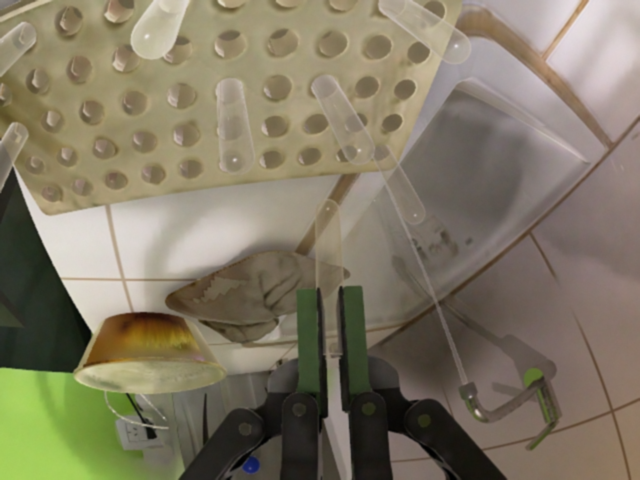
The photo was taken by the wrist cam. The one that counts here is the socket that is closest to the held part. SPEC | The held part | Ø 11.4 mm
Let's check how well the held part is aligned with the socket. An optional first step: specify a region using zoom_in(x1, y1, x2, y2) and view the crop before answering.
zoom_in(270, 130, 430, 290)
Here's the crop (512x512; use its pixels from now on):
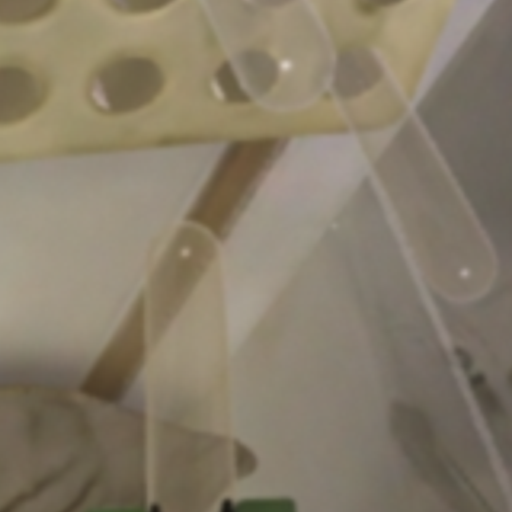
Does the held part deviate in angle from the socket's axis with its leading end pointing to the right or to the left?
right
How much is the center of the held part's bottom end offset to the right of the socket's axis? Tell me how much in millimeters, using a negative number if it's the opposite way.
0
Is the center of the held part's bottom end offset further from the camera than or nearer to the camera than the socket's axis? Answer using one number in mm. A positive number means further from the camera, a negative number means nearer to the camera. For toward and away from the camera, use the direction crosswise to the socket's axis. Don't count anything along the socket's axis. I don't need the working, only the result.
0
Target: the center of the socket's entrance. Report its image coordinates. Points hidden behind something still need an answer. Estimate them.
[128, 84]
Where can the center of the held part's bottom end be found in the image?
[183, 229]
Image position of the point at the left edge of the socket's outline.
[94, 97]
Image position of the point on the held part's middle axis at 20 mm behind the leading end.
[187, 344]
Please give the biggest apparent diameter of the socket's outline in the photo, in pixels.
73
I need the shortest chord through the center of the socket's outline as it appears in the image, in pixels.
52
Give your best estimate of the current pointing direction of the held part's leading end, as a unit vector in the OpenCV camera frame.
[-0.01, -0.85, 0.52]
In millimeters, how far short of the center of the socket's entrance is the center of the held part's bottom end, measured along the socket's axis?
33 mm
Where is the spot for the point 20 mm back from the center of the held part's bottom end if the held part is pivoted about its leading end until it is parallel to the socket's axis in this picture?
[222, 338]
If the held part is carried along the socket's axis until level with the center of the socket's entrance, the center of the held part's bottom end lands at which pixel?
[130, 85]
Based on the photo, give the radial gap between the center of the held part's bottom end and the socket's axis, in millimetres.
0
